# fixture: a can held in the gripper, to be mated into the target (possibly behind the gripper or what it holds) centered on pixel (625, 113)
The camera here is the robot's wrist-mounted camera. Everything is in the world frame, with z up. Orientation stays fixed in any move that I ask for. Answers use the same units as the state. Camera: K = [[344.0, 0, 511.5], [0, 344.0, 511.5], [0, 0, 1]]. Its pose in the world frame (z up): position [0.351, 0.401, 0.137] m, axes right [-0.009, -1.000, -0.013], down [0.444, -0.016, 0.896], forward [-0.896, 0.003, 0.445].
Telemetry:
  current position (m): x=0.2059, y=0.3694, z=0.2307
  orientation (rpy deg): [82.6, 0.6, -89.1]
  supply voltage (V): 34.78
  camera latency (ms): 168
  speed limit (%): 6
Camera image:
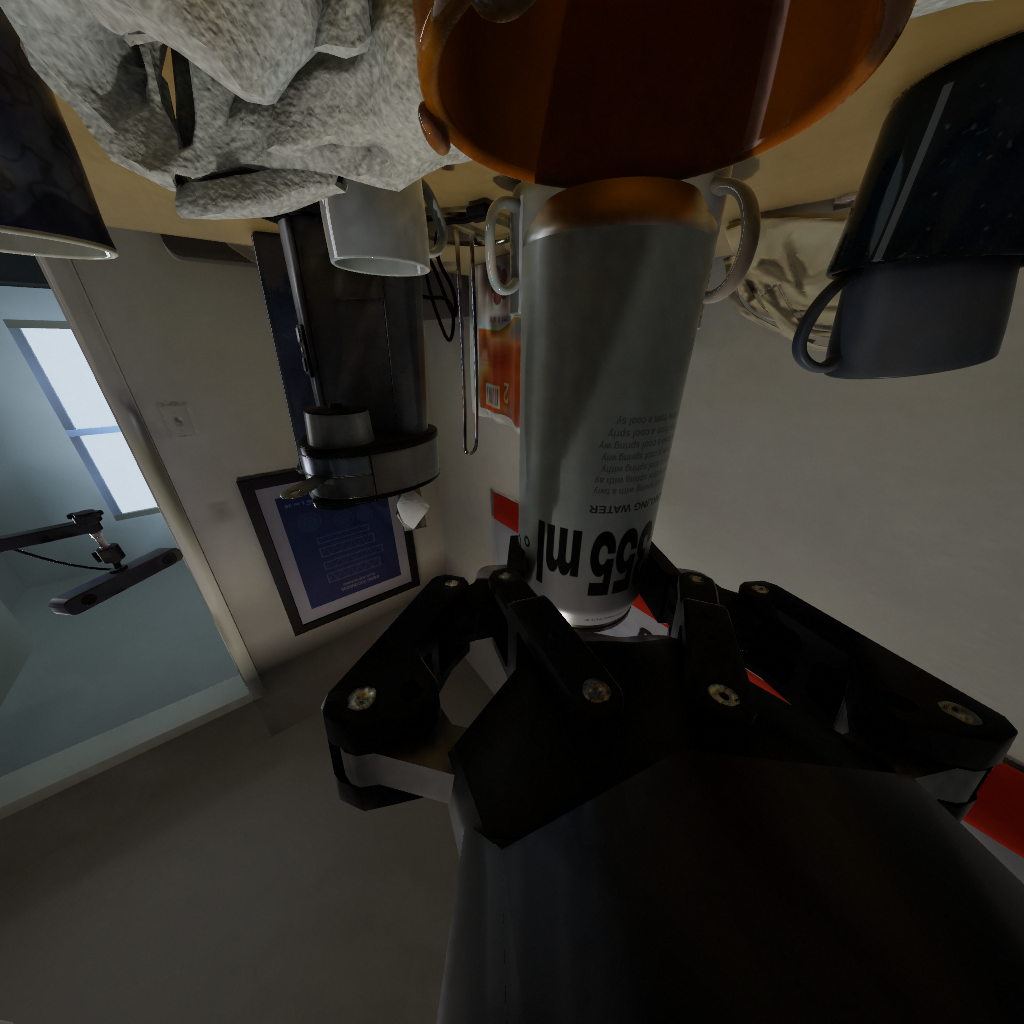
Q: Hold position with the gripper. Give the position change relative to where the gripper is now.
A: x=0.0000, y=0.0000, z=0.0000
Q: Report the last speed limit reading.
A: 6%
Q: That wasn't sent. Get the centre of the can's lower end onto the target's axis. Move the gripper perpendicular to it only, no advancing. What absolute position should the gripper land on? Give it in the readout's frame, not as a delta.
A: x=0.2364, y=0.3769, z=0.2307
